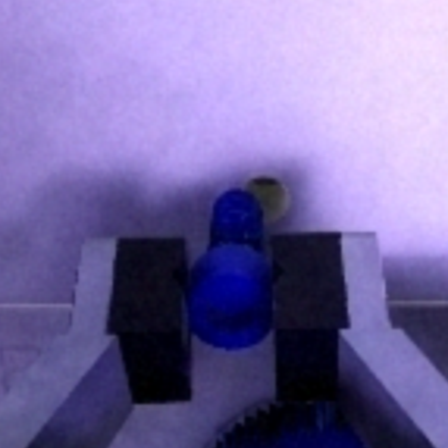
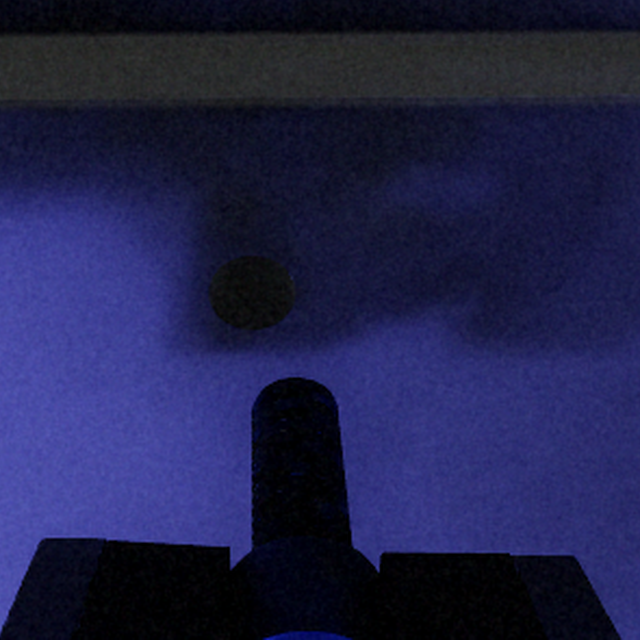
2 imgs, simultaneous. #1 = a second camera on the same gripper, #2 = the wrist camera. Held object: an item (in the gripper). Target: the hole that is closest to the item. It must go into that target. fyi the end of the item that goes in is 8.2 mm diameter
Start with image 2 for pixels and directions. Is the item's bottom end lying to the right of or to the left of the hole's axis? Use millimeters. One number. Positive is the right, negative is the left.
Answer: 3.7
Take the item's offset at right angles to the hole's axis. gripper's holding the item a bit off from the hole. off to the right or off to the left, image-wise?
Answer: to the right
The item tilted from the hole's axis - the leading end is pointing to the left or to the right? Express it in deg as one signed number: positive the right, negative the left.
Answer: 1
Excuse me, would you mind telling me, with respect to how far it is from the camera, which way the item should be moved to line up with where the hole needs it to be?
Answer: Nearer the camera
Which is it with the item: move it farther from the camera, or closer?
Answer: Move it closer to the camera, 4.6 mm.
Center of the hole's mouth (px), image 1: (263, 200)
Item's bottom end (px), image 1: (237, 210)
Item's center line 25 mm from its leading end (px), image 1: (232, 297)
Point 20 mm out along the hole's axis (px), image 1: (260, 261)
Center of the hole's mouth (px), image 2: (252, 294)
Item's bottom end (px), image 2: (294, 407)
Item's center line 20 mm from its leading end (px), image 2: (302, 596)
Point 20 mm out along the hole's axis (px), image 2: (255, 438)
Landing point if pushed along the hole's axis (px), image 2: (289, 329)
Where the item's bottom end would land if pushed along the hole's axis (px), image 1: (241, 178)
